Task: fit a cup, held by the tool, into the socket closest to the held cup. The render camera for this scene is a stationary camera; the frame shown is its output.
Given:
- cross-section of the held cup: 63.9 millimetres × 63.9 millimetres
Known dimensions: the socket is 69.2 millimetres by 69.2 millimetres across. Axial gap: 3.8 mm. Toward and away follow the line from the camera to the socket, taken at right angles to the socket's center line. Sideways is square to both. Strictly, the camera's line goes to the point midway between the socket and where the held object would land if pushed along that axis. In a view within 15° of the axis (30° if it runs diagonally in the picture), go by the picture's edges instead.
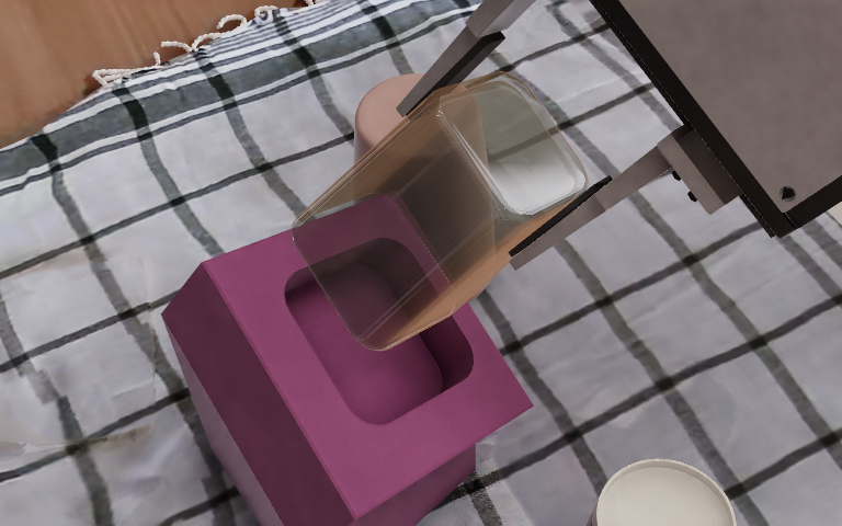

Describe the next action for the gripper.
Tilt the cup's tail end 4 degrees towards the camera, pivoting on its leading end. Move the cup 19.2 mm down in the image and 15.6 mm towards the camera. Then slide it straight in.
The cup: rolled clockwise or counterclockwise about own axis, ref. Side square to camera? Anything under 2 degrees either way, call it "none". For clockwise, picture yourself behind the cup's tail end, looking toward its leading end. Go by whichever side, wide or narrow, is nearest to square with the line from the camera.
Clockwise
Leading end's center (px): x=376, y=267
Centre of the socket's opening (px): x=382, y=326
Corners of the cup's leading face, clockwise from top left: x=278, y=223, x=385, y=183, x=467, y=306, x=367, y=361
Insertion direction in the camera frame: [-0.51, 0.46, 0.73]
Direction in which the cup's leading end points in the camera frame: [-0.55, 0.48, 0.68]
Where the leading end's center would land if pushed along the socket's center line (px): x=372, y=271
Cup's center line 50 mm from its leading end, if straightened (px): x=440, y=205
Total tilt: 4 degrees
